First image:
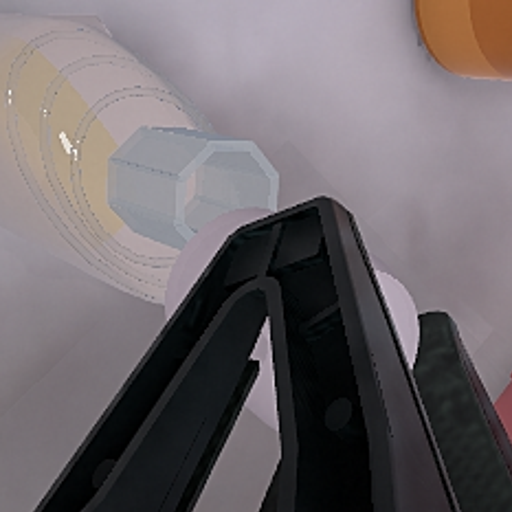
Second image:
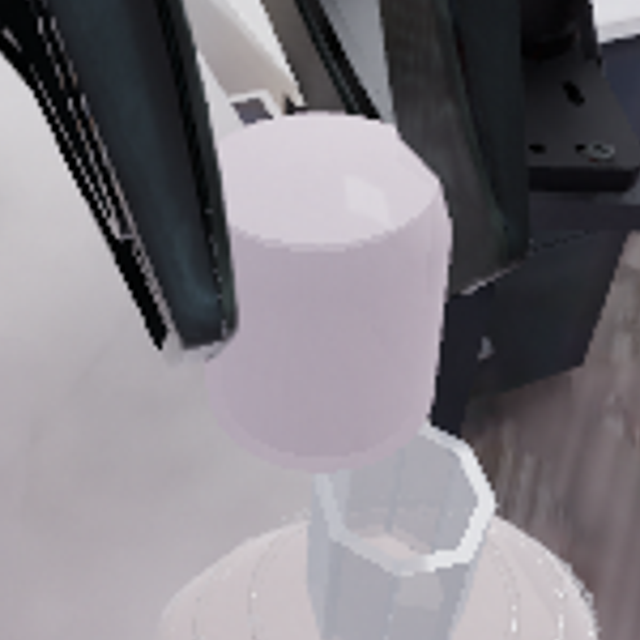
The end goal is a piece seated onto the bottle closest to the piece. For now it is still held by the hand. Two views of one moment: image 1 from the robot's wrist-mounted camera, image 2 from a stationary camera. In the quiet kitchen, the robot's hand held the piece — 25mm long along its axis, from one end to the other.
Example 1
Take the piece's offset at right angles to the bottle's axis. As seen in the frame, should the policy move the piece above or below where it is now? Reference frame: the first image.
Above
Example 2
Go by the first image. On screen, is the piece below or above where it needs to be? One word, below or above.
below
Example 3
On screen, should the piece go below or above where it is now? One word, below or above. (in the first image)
above
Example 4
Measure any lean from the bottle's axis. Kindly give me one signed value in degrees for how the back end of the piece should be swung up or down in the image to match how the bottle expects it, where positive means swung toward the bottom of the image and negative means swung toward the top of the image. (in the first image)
-5.4°
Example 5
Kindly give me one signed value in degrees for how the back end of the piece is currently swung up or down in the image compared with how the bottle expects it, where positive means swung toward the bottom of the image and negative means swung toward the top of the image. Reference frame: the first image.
+5.4°
